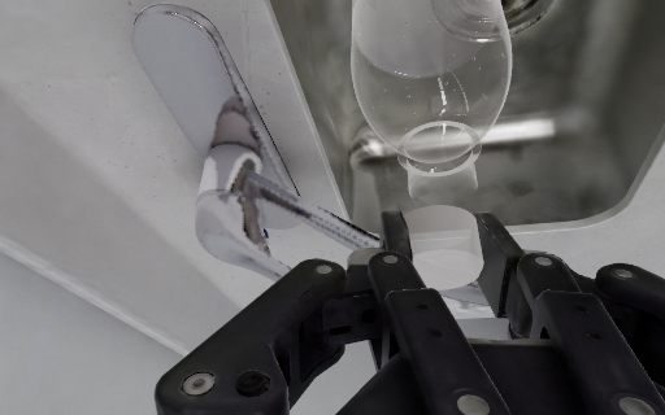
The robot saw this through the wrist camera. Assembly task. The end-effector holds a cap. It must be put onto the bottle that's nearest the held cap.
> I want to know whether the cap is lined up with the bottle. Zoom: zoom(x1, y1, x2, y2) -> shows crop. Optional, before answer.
zoom(260, 40, 530, 310)
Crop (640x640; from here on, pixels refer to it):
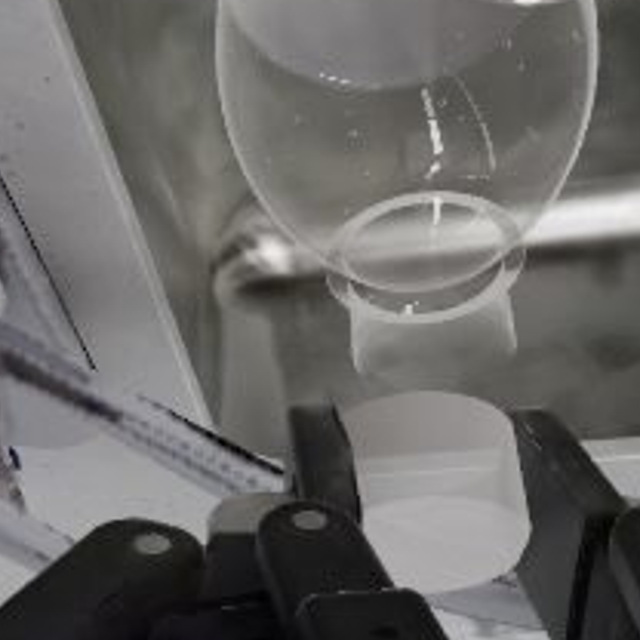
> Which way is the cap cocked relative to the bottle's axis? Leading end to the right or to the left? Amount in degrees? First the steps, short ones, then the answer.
Leading end at [415, 447]
10 mm back along its center line: [422, 504]
If it were straight, that would be at [421, 505]
The difference has a component of 0.9 px to the right
At about 6.87 px/mm, that's 0.9 / 6.87 = 0.1 mm
Its rear end leans asin(0.1 / 10) = 1° that way, so its leading end points to the left
So: 1 degree left
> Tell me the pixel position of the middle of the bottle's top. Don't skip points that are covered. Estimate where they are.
[424, 268]
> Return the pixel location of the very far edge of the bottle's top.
[429, 325]
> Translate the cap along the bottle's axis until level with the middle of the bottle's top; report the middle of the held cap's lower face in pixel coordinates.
[398, 272]
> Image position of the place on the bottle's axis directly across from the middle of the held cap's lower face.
[443, 444]
